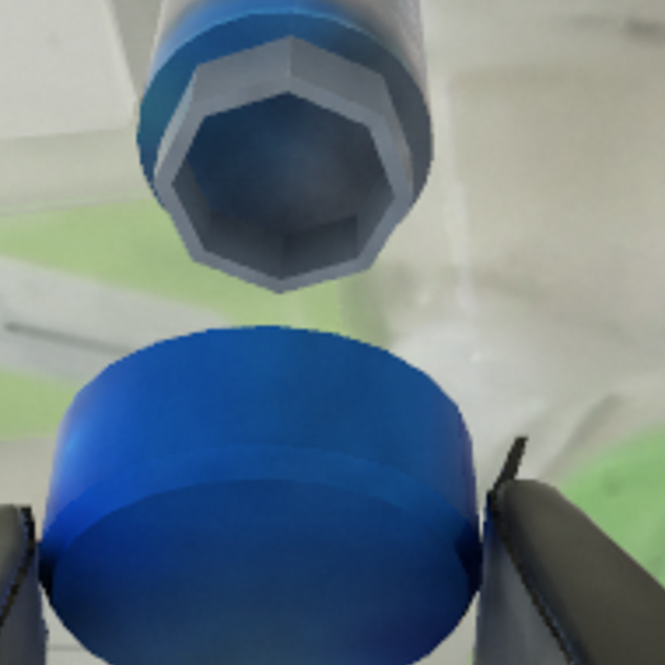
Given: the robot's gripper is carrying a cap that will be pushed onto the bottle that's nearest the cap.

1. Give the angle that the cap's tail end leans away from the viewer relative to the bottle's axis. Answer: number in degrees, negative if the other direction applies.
9
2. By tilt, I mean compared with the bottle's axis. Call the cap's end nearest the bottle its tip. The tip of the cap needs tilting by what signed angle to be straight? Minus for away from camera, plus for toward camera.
-9°
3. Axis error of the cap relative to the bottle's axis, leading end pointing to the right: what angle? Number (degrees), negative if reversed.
-1
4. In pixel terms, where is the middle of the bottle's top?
(283, 191)
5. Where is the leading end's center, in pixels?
(266, 464)
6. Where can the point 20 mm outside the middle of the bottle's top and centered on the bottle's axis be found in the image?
(274, 350)
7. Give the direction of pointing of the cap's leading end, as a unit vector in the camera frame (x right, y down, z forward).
[-0.04, -0.74, 0.67]
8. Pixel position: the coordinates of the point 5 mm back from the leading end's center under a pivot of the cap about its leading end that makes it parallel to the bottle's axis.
(262, 523)
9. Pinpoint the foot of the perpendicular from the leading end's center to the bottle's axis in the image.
(268, 467)
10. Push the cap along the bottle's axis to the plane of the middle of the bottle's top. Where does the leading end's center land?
(281, 188)
